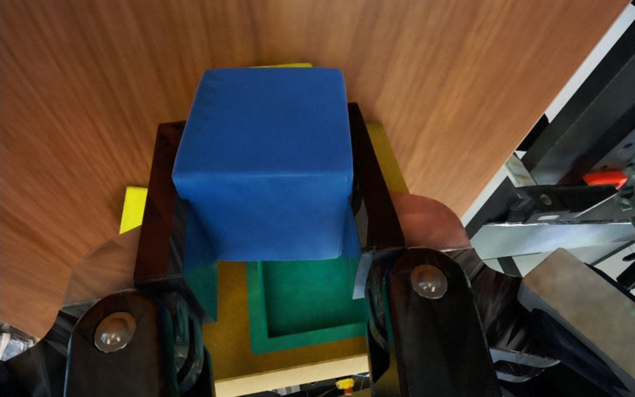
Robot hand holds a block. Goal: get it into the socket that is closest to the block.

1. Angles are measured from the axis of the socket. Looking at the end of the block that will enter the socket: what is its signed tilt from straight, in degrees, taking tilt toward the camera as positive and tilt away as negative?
2°
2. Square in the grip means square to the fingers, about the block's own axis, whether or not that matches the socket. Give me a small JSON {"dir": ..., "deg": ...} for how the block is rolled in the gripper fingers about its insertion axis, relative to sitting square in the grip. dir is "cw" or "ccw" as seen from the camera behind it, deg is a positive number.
{"dir": "cw", "deg": 8}
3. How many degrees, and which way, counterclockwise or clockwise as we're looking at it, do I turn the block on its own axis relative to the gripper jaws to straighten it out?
8 degrees counterclockwise
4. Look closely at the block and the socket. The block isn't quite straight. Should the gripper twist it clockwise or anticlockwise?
anticlockwise
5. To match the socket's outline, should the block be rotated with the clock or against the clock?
against
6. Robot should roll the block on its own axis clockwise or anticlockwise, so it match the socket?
anticlockwise
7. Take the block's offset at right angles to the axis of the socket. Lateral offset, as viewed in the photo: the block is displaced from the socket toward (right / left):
Left
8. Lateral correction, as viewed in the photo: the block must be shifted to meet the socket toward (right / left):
Right
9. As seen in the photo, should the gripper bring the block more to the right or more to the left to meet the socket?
It should bring it more to the right.
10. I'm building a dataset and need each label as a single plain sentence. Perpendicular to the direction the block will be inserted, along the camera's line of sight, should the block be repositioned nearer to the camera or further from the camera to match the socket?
It should be repositioned nearer to the camera.
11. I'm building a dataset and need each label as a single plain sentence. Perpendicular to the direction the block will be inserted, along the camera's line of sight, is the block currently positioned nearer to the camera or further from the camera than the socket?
It is positioned further from the camera.
